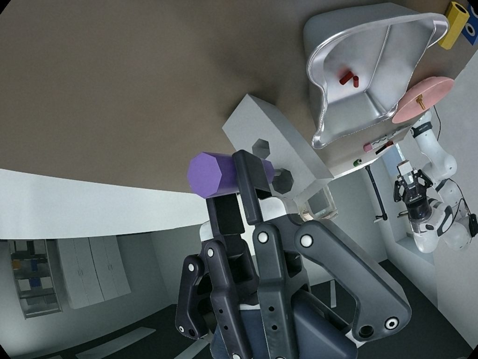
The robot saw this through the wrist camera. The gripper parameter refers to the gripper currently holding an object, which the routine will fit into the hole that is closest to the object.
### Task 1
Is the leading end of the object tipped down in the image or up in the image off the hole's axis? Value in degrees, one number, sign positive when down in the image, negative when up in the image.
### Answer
-1

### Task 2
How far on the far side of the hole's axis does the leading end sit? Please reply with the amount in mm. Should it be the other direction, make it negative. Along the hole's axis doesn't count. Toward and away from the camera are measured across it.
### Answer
+1

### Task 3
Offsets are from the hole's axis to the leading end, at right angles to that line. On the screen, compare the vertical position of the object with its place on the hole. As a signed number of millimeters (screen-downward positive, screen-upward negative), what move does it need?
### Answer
+8 mm

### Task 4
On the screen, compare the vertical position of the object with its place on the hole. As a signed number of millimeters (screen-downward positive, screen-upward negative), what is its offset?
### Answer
-8 mm

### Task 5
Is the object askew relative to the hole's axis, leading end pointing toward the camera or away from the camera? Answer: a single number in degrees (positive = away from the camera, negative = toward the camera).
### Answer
+12

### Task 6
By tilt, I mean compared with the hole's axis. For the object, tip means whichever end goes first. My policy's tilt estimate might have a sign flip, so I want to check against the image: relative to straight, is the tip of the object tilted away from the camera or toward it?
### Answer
The tip is tilted away from the camera.
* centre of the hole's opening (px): (282, 181)
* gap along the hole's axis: 3 mm
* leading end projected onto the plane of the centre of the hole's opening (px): (280, 172)
